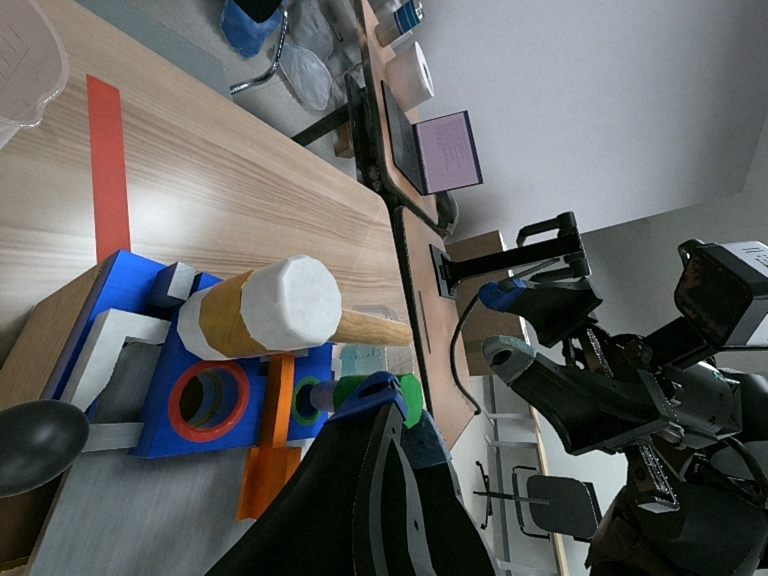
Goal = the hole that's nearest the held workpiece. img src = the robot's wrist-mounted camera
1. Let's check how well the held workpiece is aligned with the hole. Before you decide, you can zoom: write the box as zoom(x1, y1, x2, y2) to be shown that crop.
zoom(270, 350, 370, 450)
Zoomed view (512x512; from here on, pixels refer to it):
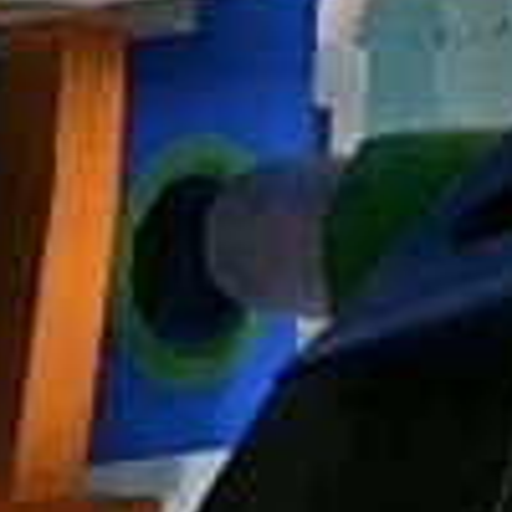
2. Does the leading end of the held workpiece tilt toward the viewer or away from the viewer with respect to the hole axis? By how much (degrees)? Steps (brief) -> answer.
If it were straight, the held workpiece would be seen about 47° from end-on
It's seen about 40° from end-on
Its rear end leans 47 - 40 = 7° toward the viewer, so its leading end points away from the viewer
So: away, 7 degrees
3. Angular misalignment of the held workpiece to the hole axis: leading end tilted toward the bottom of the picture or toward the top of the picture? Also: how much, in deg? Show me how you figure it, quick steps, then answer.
Leading end at (254, 232)
20 mm back along its center line: (376, 238)
If it were straight, that would be at (393, 226)
The difference has a component of 11.2 px toward the bottom of the picture
At about 9.98 px/mm, that's 11.2 / 9.98 = 1.1 mm
Its rear end leans asin(1.1 / 20) = 3° that way, so its leading end points toward the top of the picture
So: up, 3 degrees
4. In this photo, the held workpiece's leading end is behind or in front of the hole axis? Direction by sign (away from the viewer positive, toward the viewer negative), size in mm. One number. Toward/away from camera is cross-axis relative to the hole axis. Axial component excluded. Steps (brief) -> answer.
Leading end at (254, 232), hole at (199, 257)
Gap along the axis ≈ 5.5 mm
Pushed straight in, it lands at (219, 233)
Its miss has a component of 18.2 px away from the viewer
Scale that way ≈ 6.23 px/mm
Offset = 18.2 / 6.23 = 2.9 mm
So: 2.9
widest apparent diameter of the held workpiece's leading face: 142 px
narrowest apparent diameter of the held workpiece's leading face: 101 px
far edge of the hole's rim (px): (259, 254)
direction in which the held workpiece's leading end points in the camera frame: [-0.79, 0.20, 0.58]
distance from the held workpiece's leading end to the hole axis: 3.8 mm
